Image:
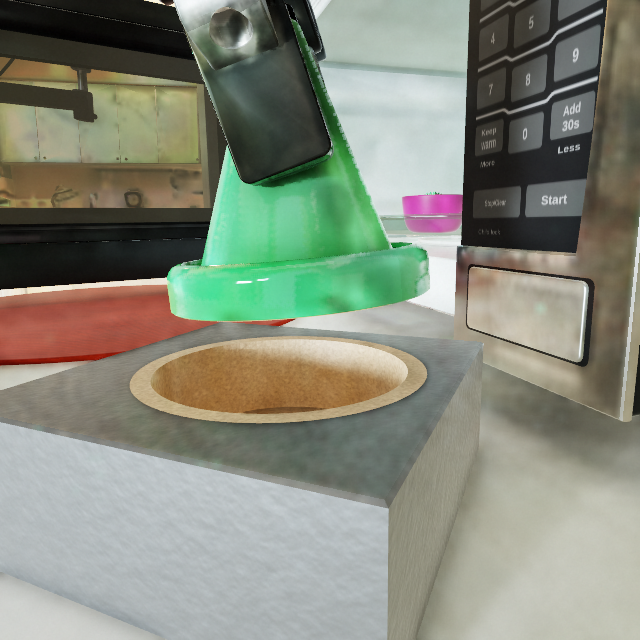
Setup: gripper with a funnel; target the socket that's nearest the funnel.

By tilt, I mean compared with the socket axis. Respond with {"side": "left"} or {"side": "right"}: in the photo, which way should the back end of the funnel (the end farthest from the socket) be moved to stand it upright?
{"side": "right"}
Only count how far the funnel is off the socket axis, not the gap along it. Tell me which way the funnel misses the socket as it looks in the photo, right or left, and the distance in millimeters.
Right, 6.2 millimeters
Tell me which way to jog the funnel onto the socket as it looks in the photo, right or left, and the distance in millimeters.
Left, 6.2 millimeters
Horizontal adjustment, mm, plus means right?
-6.2 mm
